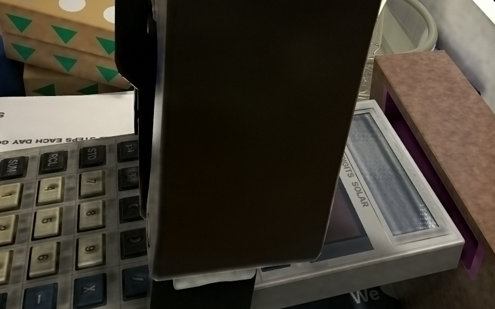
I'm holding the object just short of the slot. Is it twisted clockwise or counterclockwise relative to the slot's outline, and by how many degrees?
Counterclockwise, 3 degrees.
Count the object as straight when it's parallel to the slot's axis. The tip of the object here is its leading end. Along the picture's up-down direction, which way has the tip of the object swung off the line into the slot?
Upward
